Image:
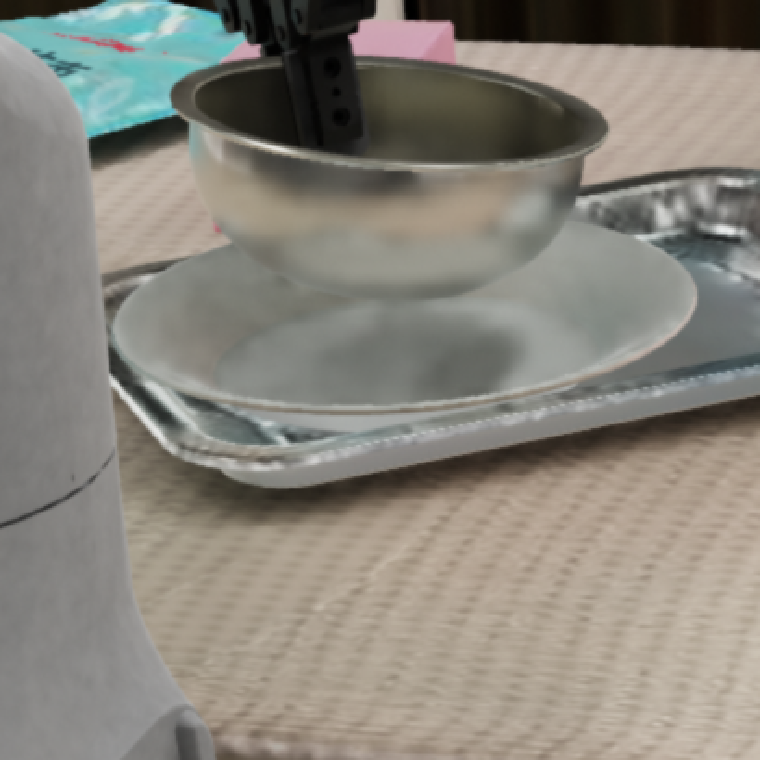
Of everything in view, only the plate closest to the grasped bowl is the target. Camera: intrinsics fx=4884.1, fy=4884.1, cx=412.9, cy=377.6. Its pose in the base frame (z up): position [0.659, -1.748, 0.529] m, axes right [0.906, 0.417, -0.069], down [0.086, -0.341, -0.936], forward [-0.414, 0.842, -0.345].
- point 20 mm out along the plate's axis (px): (397, 243)
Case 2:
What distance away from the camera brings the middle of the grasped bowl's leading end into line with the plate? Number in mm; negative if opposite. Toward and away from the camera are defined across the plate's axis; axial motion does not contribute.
-2.3
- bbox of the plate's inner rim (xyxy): [129, 214, 681, 403]
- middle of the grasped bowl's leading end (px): (376, 272)
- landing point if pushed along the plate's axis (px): (378, 303)
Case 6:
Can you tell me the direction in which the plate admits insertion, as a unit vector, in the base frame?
[0.00, 0.00, -1.00]
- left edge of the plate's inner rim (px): (122, 325)
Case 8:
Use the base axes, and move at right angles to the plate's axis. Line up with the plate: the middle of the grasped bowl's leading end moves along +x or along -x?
+x
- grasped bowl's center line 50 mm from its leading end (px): (389, 117)
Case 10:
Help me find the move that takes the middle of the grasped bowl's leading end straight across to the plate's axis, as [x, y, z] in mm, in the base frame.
[7.4, 1.1, 0.0]
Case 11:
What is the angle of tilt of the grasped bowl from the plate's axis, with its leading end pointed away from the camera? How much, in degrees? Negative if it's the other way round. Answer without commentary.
-3
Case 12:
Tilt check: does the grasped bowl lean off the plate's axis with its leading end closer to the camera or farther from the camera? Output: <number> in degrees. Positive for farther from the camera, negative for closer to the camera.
-3
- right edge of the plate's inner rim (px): (681, 283)
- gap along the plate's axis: 10.5 mm
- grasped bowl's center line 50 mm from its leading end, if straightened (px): (364, 119)
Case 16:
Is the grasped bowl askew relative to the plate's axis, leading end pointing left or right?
left
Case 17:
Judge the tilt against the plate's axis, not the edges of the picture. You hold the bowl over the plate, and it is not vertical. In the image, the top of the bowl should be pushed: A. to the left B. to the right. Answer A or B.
A
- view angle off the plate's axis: 71°
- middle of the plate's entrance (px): (401, 304)
